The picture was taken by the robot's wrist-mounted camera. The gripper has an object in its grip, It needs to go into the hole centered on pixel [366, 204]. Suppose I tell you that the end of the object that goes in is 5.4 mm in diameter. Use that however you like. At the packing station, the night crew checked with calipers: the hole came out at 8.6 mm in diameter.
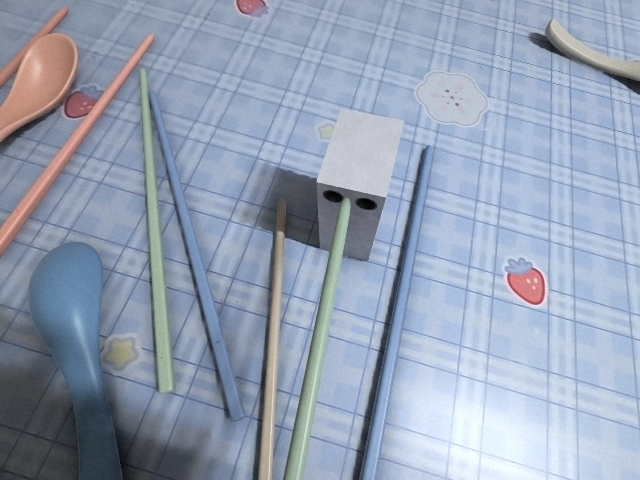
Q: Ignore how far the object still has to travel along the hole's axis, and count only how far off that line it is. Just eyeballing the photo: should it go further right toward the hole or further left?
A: It should go further right.
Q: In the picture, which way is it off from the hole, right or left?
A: left
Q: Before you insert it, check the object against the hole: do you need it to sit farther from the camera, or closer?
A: Farther
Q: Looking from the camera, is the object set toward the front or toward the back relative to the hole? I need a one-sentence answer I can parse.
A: It is set toward the front.
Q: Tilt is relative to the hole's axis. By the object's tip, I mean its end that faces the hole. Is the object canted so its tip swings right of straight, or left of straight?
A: Left
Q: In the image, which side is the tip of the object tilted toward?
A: Left
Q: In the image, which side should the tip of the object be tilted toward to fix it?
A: Right
